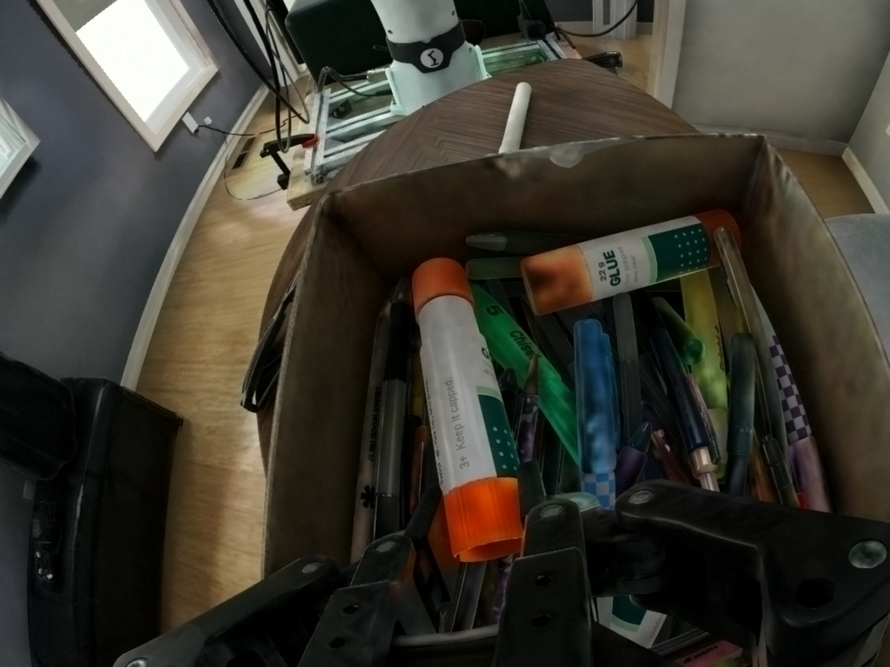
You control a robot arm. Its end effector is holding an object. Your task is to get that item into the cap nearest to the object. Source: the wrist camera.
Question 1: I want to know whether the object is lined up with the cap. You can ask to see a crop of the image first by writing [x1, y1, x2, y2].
[310, 220, 620, 530]
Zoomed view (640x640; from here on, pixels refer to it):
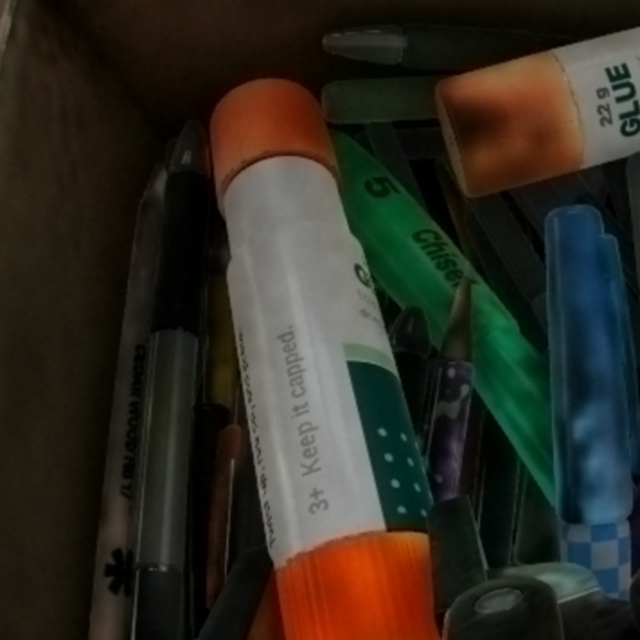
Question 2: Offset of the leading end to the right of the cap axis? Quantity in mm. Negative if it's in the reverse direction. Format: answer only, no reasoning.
-0.1
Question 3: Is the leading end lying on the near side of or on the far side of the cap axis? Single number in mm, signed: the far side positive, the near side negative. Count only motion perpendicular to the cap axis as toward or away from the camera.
-1.5
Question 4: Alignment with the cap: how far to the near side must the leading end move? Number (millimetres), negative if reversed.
-1.5
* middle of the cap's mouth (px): (280, 196)
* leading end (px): (280, 199)
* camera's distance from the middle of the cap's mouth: 17.9 cm
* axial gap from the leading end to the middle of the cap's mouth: 2.2 mm
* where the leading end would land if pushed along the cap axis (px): (279, 191)
